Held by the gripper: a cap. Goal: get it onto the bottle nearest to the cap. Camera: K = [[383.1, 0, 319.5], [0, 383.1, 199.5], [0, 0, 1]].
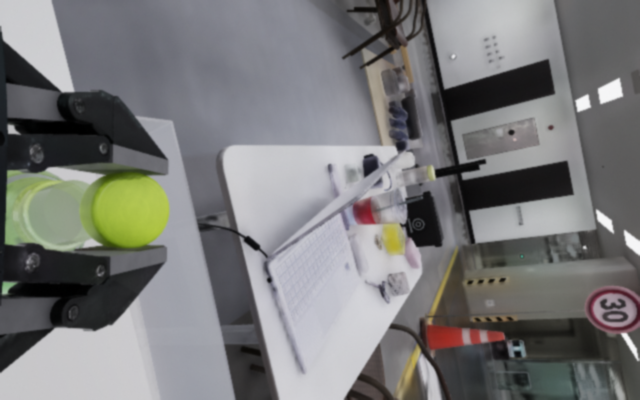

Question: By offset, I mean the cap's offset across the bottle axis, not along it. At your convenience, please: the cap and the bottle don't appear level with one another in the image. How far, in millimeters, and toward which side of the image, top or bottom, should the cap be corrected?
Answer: Toward the top, 4.2 mm

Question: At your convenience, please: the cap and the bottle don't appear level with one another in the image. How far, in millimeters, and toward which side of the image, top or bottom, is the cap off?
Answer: Toward the bottom, 4.2 mm

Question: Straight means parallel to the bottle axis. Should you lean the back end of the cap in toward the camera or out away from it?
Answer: away

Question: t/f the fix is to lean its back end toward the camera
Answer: false

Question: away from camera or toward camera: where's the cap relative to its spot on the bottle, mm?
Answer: away from camera, 4.7 mm

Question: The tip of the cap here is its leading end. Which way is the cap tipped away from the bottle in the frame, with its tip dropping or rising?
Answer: rising
